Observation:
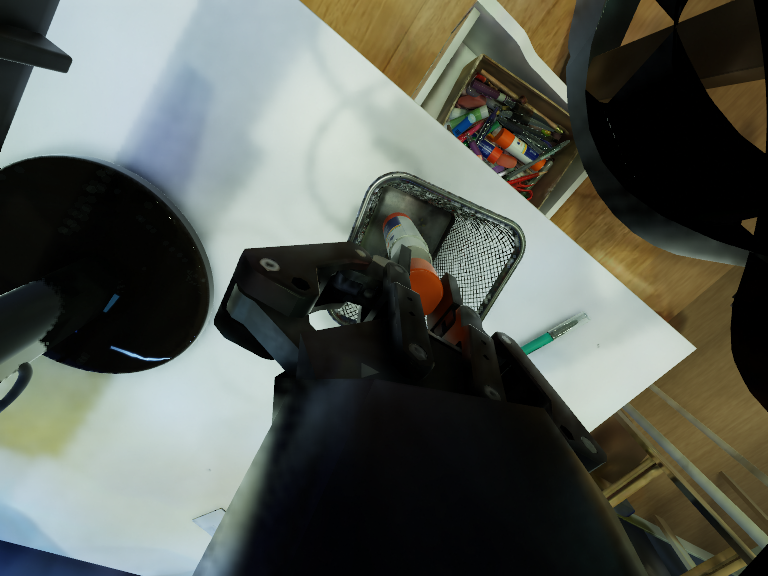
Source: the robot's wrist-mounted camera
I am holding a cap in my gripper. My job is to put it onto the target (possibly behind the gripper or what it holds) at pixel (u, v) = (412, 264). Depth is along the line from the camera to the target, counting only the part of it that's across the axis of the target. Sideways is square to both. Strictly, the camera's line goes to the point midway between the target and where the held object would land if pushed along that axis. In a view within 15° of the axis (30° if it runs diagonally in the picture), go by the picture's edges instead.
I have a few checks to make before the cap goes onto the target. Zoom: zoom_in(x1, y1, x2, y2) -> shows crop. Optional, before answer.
zoom_in(360, 210, 480, 330)
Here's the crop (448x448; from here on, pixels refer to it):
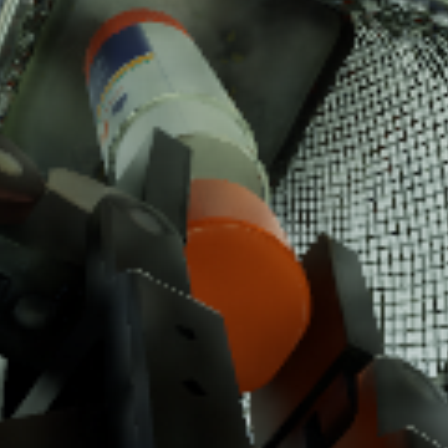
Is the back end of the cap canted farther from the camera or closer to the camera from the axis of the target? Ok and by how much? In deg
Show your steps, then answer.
If it were straight, the cap would be seen about 24° from end-on
It's seen about 17° from end-on
Its back end leans 24 - 17 = 7° closer to the camera, so its leading end points farther from the camera
Answer: 7° closer
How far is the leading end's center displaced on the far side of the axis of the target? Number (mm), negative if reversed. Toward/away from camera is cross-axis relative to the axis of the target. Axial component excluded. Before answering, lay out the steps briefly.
Leading end at (201, 261), target at (197, 203)
Gap along the axis ≈ 6.9 mm
Pushed straight on, it lands at (195, 245)
Its miss has a component of 38.5 px farther from the camera
Scale that way ≈ 5.63 px/mm
Offset = 38.5 / 5.63 = 6.8 mm
Answer: 6.8
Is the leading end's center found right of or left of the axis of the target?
Left
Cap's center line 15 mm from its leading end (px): (209, 290)
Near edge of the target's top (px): (172, 137)
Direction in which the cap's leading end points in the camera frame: [0.01, -0.31, 0.95]
